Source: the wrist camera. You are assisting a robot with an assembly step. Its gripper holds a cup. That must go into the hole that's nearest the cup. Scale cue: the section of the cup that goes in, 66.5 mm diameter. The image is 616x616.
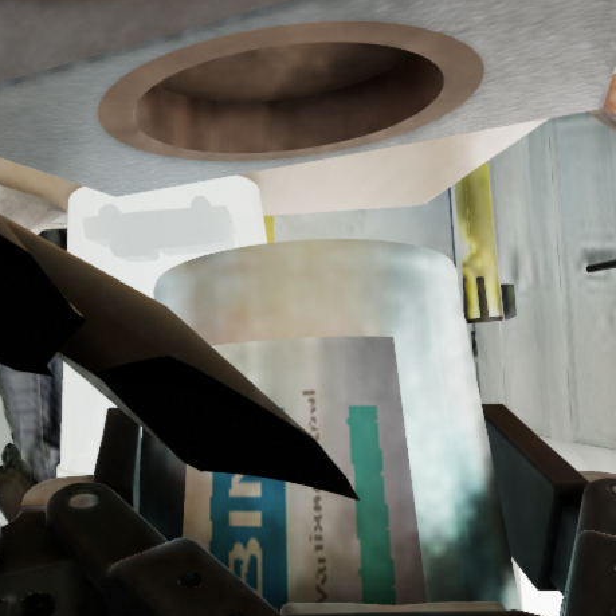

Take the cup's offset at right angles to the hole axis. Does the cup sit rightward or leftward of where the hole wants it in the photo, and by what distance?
Rightward, 1.0 mm
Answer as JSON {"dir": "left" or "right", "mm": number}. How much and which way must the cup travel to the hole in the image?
{"dir": "left", "mm": 1.0}
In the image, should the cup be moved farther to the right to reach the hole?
No
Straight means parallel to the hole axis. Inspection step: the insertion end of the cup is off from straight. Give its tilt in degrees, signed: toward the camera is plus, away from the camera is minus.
-9°
